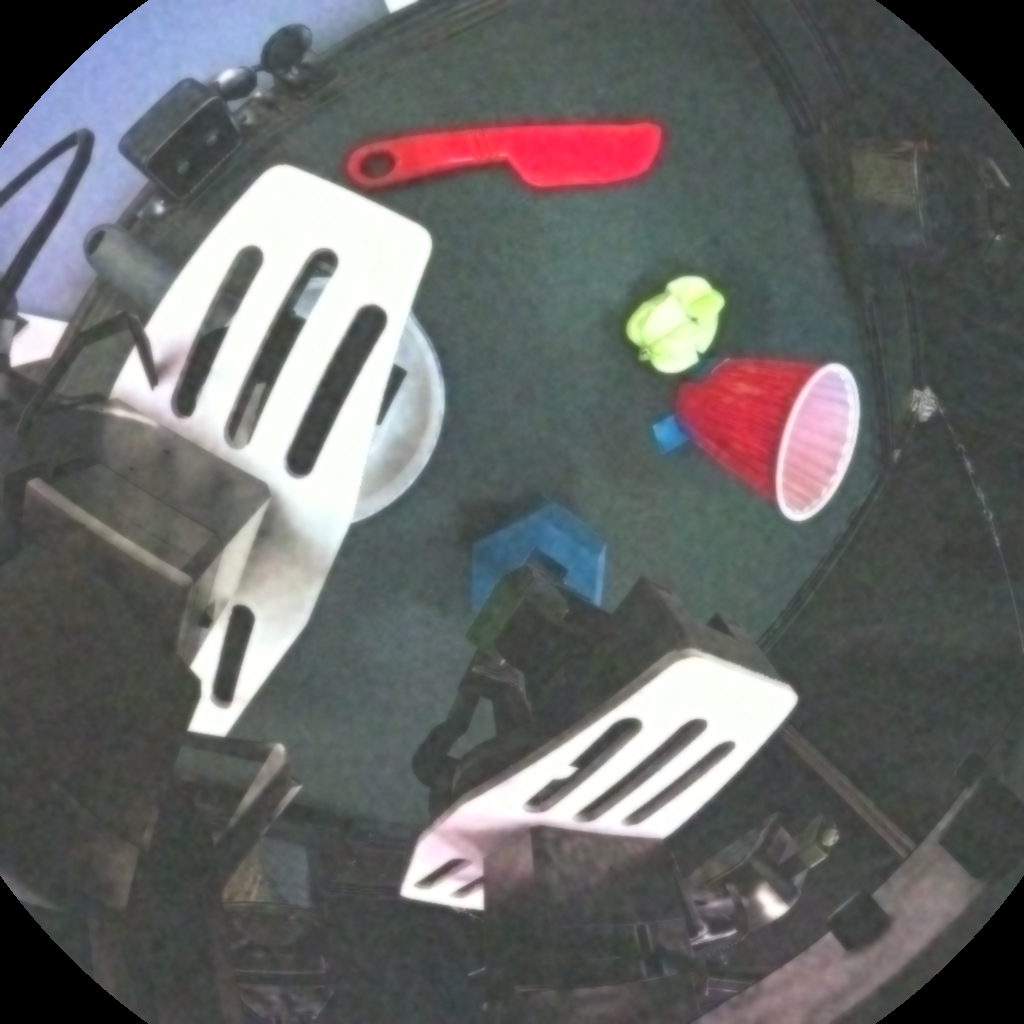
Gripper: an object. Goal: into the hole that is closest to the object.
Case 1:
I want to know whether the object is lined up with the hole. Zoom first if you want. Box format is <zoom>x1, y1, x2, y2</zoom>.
<zoom>440, 480, 600, 640</zoom>
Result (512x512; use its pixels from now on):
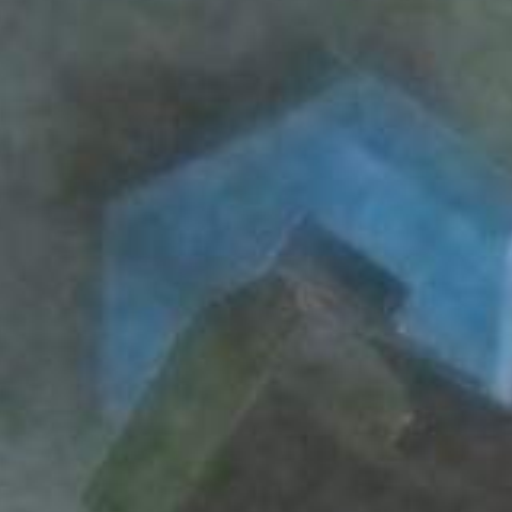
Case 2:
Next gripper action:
Swing the object's tail end 7 degrees right, pivoting on its leading end. Roll it 3 degrees clockwise, as seen from its tail end. Shift the object 4.3 mm left and 1.4 mm up in the image. Then guide it straight in.
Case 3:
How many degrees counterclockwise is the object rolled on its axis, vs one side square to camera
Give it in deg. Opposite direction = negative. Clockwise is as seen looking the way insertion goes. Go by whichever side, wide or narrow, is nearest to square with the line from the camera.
19
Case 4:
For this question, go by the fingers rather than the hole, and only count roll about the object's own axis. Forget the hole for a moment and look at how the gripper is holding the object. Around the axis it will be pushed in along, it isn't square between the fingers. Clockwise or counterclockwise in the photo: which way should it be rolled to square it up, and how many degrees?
clockwise, 2 degrees
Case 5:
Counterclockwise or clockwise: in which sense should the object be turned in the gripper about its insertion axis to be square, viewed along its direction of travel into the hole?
Clockwise
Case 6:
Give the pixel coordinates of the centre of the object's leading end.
(292, 380)
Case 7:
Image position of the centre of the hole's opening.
(291, 341)
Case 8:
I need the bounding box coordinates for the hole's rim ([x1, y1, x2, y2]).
[175, 206, 415, 467]
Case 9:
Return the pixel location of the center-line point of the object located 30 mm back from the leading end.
(209, 440)
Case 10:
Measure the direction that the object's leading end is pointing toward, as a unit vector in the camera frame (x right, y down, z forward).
[0.42, -0.10, 0.90]
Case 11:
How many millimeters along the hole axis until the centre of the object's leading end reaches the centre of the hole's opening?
14.8 mm
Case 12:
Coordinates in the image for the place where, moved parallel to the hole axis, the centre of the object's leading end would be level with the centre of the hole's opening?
(316, 351)
